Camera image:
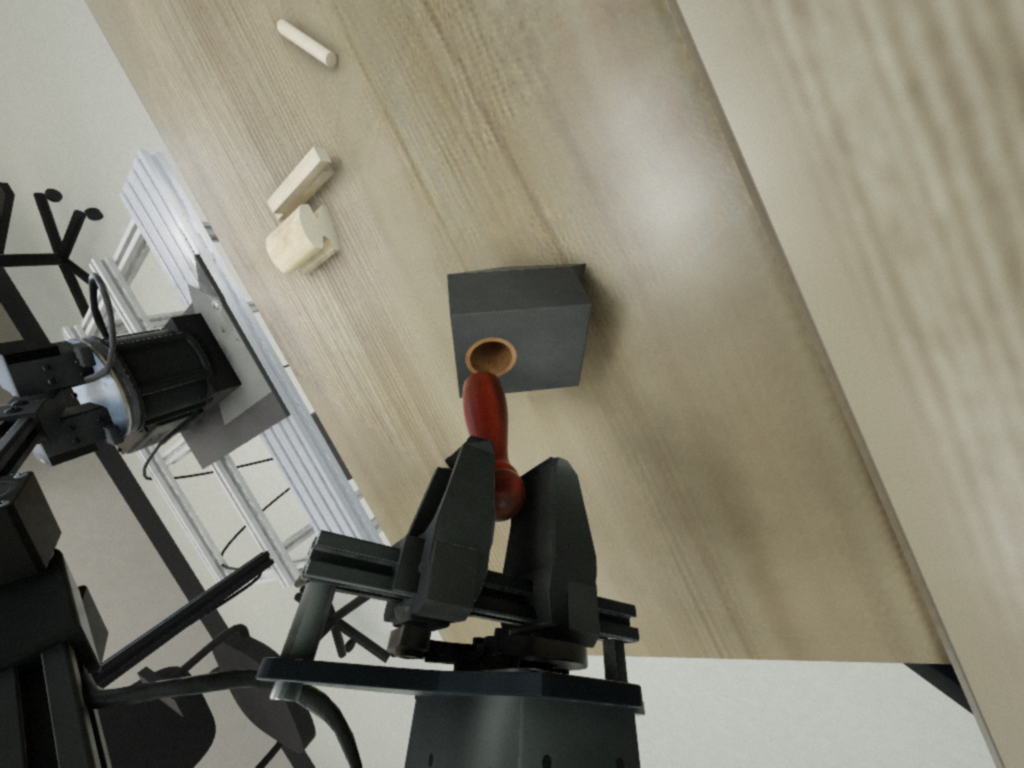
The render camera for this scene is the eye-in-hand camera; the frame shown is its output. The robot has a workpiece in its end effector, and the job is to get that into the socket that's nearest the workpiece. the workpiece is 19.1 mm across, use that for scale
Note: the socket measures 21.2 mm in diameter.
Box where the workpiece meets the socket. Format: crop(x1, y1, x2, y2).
crop(270, 310, 570, 610)
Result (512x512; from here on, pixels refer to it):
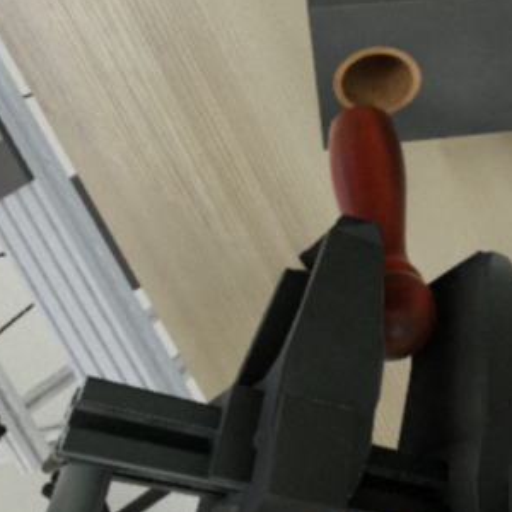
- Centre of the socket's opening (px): [377, 82]
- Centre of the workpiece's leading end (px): [362, 131]
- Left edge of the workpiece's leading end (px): [329, 137]
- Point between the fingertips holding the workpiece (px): [398, 258]
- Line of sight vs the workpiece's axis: 34.4°
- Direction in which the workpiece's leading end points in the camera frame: [-0.14, -0.55, 0.82]
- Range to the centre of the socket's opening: 19.9 cm
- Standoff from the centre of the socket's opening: 19.4 mm
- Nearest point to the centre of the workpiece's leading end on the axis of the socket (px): [385, 127]
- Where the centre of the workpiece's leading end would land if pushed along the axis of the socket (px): [355, 86]

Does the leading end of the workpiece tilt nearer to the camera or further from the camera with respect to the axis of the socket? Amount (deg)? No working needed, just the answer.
Further, 9.1°

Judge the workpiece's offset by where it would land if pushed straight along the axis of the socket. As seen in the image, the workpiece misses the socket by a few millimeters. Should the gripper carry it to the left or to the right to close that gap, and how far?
To the right, 6.4 mm

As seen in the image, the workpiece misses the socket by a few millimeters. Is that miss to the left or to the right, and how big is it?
To the left, 6.4 mm
